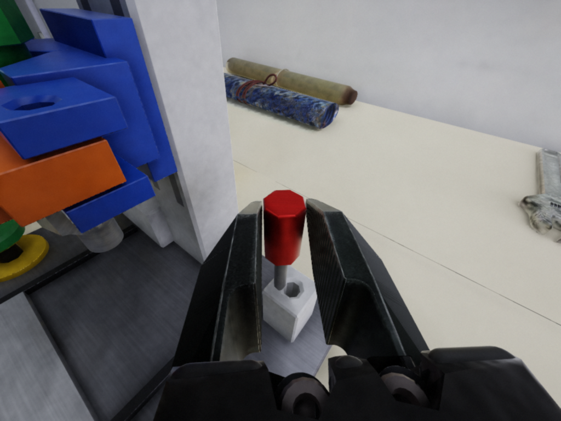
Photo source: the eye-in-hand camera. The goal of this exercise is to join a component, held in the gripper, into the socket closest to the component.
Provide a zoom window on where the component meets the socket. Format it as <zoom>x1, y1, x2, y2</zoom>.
<zoom>240, 240, 340, 340</zoom>
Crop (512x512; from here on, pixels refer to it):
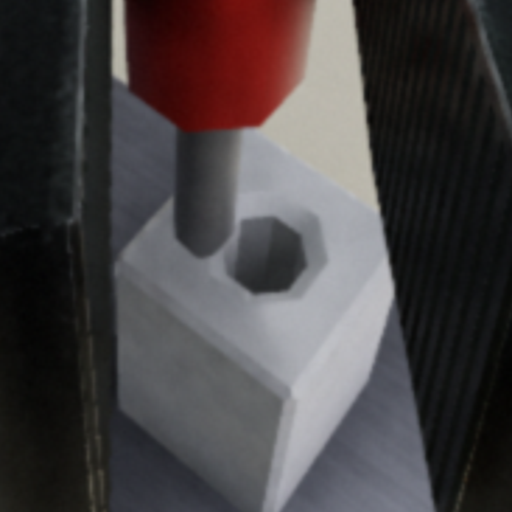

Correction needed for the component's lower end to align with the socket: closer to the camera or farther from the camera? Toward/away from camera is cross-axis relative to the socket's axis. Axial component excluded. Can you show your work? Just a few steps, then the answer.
Lower end at (201, 248), socket at (265, 244)
Gap along the axis ≈ 2.9 mm
Pushed straight in, it lands at (200, 262)
Its miss has a component of 25.7 px closer to the camera
Scale that way ≈ 8.55 px/mm
Offset = 25.7 / 8.55 = 3.0 mm
Answer: Farther

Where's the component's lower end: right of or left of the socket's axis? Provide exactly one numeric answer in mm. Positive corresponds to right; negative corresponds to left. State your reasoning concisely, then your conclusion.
Lower end at (201, 248), socket at (265, 244)
Gap along the axis ≈ 2.9 mm
Pushed straight in, it lands at (200, 262)
Its miss has a component of 62.0 px left
Scale that way ≈ 9.25 px/mm
Offset = 62.0 / 9.25 = 6.7 mm
Answer: -6.7

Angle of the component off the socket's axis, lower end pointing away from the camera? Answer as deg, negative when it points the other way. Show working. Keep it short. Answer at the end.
If it were straight, the component would be seen about 29° from end-on
It's seen about 28° from end-on
Its back end leans 29 - 28 = 1° closer to the camera, so its lower end points farther from the camera
Answer: +1

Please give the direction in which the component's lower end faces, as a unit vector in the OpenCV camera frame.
[-0.03, 0.72, 0.69]

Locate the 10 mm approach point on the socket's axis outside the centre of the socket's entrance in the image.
(272, 194)
